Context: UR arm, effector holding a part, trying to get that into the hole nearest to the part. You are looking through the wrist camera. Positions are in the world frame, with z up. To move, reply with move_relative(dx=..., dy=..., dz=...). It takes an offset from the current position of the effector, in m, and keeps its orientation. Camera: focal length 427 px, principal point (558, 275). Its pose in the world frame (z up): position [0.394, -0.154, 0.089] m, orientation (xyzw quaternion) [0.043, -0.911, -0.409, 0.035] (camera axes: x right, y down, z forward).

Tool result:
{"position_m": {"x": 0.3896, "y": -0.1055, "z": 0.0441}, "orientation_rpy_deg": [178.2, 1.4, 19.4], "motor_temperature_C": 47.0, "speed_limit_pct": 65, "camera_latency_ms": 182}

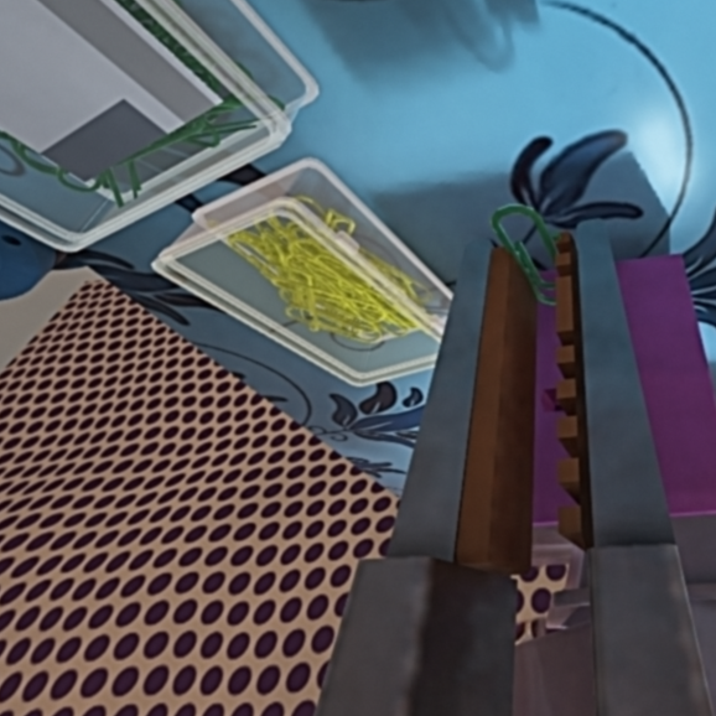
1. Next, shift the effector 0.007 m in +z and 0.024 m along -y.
move_relative(dx=0.0000, dy=-0.0240, dz=0.0070)
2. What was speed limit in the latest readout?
65%
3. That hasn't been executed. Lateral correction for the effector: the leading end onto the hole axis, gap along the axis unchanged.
move_relative(dx=0.0039, dy=0.0031, dz=0.0092)
